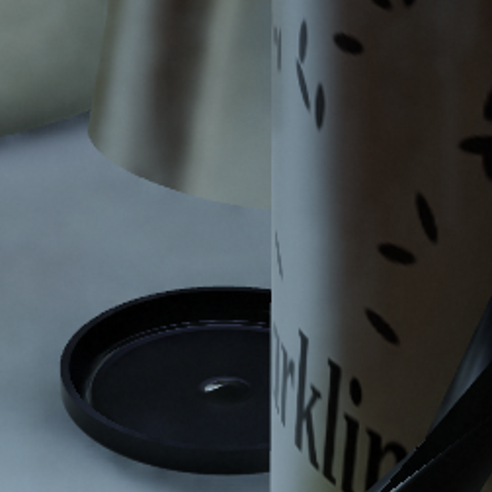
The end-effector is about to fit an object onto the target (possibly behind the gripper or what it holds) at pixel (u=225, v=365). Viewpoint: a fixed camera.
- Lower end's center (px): (248, 153)
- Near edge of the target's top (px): (224, 449)
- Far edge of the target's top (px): (225, 285)
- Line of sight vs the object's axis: 71°
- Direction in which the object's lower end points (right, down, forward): [-0.14, 0.93, 0.34]
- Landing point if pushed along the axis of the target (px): (247, 356)
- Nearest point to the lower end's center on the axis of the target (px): (225, 162)
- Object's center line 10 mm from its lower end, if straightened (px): (248, 61)

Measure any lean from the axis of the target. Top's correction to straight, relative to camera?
8° toward the camera.

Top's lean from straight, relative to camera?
8° away from the camera.

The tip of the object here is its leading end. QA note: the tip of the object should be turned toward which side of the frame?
Right

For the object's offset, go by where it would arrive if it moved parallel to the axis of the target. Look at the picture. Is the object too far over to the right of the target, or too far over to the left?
right

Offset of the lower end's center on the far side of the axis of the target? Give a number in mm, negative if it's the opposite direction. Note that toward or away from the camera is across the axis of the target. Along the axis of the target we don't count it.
2
